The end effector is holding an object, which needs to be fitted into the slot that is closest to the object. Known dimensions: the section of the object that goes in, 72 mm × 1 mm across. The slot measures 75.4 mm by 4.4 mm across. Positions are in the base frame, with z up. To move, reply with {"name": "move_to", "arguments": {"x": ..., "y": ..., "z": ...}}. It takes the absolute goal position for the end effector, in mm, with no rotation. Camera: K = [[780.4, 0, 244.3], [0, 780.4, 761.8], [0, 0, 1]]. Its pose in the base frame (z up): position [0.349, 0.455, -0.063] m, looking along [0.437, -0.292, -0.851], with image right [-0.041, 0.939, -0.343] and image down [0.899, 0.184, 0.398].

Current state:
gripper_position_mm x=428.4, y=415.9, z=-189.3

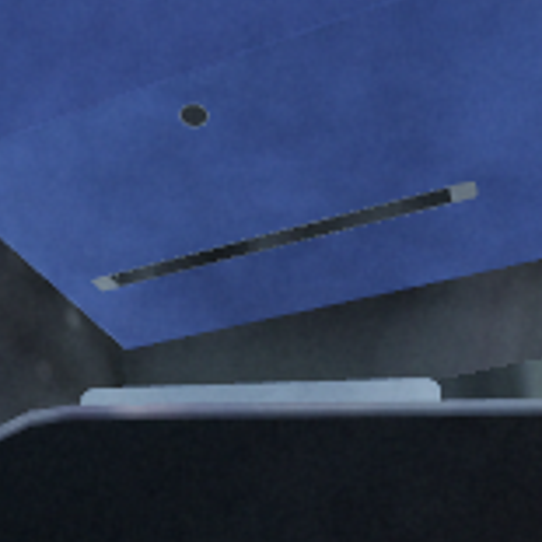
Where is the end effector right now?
x=428.4, y=415.9, z=-189.3
